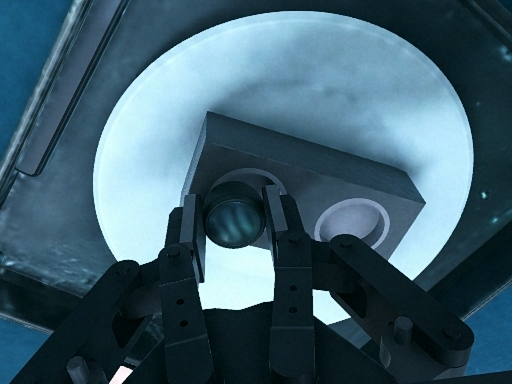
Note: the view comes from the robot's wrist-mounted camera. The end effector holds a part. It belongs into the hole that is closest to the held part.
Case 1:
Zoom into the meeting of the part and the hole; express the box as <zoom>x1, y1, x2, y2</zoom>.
<zoom>160, 110, 330, 280</zoom>
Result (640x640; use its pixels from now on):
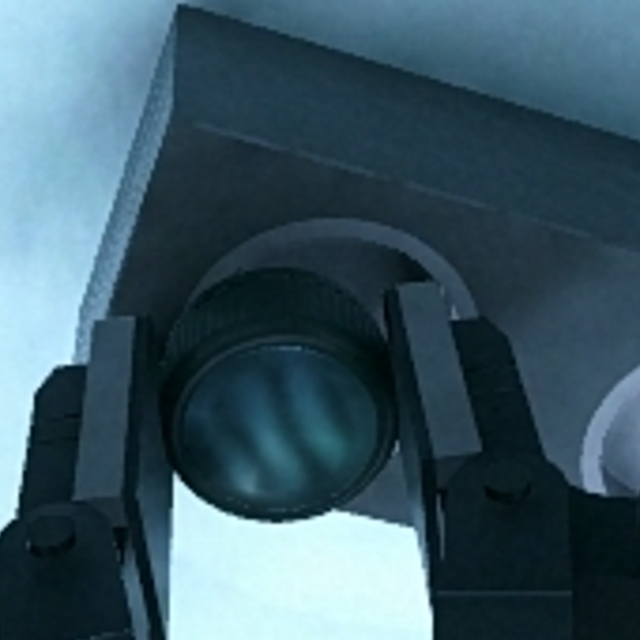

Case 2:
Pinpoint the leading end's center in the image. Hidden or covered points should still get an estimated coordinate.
(276, 364)

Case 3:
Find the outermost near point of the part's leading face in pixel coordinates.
(269, 265)

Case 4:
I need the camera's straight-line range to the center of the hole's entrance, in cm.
22.4 cm

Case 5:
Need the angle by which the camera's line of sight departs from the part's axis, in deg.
30 degrees

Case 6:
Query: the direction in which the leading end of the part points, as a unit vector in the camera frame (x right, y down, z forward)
[-0.08, -0.48, 0.88]

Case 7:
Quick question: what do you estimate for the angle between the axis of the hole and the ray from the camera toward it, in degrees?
35 degrees

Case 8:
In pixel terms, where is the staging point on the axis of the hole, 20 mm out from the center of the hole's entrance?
(338, 443)

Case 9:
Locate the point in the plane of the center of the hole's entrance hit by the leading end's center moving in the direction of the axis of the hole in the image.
(275, 340)

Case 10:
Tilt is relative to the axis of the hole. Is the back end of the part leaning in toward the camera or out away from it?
toward

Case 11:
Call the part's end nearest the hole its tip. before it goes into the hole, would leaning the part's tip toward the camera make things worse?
no

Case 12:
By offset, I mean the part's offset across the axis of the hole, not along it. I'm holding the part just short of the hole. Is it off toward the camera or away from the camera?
It's off toward the camera.

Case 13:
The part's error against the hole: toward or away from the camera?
Toward

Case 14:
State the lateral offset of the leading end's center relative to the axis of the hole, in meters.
0.0072 m
